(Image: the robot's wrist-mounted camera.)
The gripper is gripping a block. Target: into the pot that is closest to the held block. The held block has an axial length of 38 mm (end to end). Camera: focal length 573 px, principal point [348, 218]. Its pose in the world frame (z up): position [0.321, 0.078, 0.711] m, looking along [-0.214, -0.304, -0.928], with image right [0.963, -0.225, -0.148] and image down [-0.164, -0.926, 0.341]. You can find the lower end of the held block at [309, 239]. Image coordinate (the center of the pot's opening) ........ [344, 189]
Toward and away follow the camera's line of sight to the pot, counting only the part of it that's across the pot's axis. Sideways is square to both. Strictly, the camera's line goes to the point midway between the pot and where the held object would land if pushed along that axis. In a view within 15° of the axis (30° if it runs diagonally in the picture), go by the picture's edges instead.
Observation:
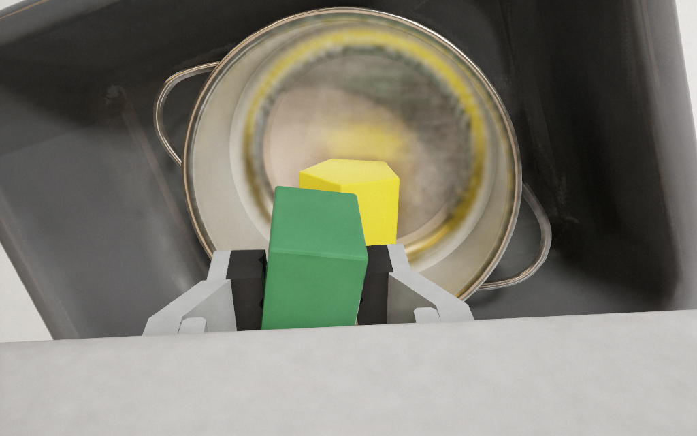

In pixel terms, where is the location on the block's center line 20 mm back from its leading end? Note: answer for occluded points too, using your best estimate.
[310, 273]
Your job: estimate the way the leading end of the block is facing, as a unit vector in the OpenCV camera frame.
[-0.07, -0.48, 0.87]
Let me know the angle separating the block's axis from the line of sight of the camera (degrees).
31
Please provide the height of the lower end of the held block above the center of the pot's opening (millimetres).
20.9
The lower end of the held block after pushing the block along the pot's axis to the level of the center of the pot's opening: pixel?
[321, 217]
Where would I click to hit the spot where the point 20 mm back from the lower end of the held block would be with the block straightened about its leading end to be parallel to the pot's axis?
[295, 264]
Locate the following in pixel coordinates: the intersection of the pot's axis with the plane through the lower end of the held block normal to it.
[334, 209]
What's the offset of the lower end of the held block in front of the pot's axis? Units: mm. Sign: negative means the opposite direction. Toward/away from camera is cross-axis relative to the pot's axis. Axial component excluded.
-13.4
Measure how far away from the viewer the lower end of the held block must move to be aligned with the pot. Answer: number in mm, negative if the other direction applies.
-13.4
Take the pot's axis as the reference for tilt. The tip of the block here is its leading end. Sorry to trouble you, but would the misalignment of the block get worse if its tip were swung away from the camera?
No
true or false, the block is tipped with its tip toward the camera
true
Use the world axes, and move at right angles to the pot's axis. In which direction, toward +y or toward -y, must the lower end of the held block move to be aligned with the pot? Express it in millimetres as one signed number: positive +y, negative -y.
8.6
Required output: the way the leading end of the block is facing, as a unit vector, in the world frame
[-0.17, 0.19, -0.97]
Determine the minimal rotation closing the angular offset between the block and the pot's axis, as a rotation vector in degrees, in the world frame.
[-11, -10, 0]
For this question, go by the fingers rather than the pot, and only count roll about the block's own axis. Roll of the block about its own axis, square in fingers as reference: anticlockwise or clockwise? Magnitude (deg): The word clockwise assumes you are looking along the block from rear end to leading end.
9 degrees clockwise
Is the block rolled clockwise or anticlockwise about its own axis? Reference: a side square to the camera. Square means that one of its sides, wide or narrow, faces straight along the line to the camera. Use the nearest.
Clockwise
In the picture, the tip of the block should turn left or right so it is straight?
right
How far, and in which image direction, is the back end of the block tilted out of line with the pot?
15° to the right
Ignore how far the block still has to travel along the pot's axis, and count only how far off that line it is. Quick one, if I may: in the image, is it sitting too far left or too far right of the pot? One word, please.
left
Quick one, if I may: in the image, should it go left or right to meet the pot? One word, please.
right
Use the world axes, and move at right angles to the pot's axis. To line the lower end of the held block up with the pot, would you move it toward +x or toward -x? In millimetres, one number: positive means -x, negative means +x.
-10.6
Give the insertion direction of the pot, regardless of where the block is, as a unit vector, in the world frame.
[0.00, 0.00, -1.00]
